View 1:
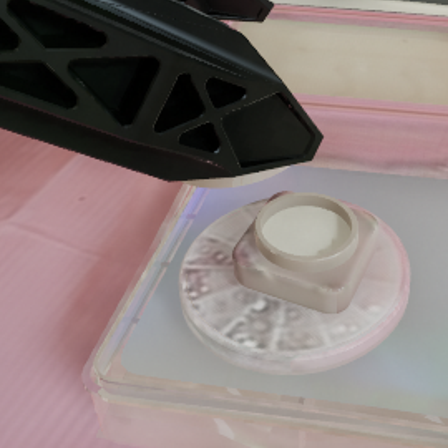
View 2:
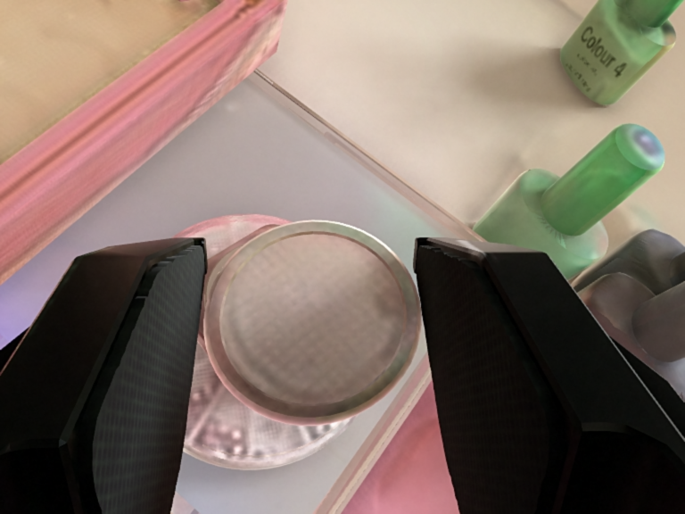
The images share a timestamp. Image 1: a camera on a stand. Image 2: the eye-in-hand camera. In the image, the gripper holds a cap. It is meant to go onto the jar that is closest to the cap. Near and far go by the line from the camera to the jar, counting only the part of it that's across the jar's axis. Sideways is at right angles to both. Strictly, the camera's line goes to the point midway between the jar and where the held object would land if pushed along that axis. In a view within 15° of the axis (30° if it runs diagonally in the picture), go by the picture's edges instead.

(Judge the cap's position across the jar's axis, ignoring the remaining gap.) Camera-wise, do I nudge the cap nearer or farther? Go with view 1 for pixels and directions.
farther
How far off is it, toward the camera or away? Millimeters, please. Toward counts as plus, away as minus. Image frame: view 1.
+9 mm
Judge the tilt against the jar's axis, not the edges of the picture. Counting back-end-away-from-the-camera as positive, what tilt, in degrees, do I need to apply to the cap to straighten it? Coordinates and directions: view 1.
-7 degrees
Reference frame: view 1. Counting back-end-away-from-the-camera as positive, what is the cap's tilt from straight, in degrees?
7 degrees
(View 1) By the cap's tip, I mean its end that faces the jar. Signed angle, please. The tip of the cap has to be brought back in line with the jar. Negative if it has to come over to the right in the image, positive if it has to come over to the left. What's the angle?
9°
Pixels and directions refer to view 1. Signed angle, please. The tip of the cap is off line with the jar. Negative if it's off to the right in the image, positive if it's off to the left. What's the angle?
-9°
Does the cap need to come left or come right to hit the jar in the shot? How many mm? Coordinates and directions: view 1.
Right, 15 mm
